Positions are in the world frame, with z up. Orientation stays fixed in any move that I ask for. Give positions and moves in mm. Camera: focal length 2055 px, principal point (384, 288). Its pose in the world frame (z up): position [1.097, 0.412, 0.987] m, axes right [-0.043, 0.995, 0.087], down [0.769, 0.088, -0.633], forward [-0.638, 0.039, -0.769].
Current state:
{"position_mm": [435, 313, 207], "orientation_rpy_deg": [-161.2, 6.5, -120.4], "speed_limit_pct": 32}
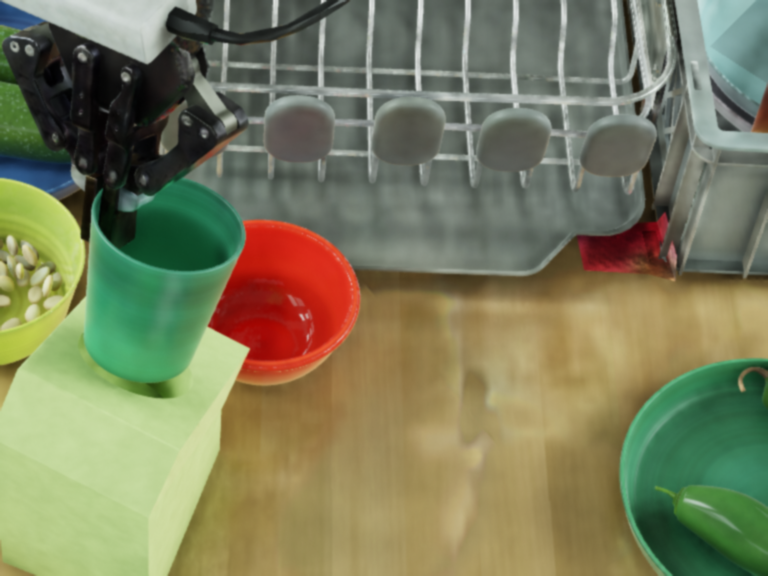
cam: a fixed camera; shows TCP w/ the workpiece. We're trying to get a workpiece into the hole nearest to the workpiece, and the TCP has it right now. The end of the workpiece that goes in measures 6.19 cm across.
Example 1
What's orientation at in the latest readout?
[-161.2, 6.5, -120.4]
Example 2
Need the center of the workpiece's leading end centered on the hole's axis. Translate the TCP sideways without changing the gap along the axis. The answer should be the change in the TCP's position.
[-6, 3, -4]
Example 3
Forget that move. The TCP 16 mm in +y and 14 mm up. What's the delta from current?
[0, 16, 14]
